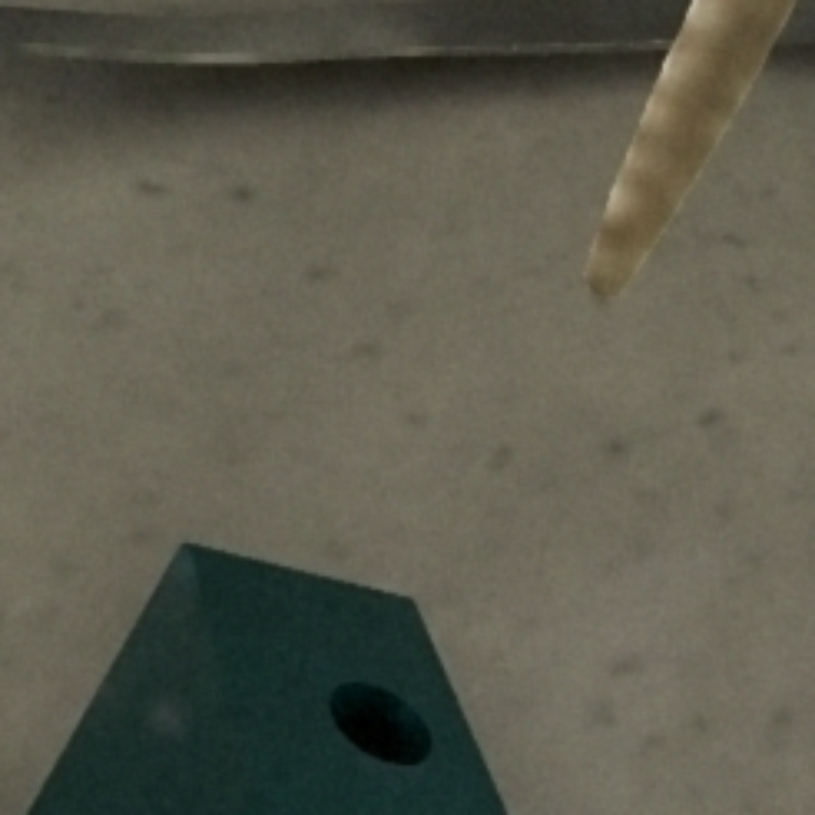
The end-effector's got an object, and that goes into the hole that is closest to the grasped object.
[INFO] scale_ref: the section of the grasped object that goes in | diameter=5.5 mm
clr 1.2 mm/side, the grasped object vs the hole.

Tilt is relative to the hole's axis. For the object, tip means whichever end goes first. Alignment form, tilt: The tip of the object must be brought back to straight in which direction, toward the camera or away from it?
The tip must be brought back 9° toward the camera.

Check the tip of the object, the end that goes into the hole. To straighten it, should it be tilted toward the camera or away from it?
Toward the camera

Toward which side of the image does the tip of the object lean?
Right

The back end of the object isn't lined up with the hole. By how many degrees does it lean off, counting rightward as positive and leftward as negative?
-5°
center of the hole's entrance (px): (381, 722)
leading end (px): (598, 292)
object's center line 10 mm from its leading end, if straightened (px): (681, 158)
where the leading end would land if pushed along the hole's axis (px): (343, 700)
